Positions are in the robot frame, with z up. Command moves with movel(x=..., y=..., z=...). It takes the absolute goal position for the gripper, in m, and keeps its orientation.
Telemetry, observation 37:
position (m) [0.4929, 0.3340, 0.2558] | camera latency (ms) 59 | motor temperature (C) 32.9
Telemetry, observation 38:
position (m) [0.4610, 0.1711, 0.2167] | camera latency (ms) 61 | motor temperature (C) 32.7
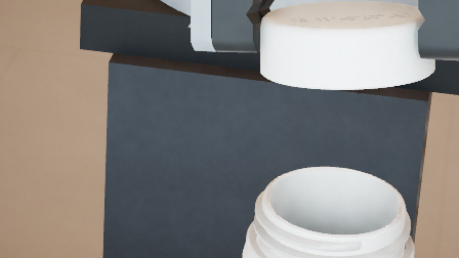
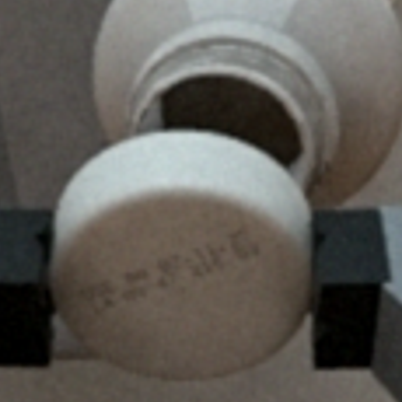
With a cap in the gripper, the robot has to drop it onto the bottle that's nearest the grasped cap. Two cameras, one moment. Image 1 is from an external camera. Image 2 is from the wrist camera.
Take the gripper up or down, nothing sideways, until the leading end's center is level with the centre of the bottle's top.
movel(x=0.4610, y=0.1711, z=0.1837)

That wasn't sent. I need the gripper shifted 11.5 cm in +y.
movel(x=0.4610, y=0.2861, z=0.2167)
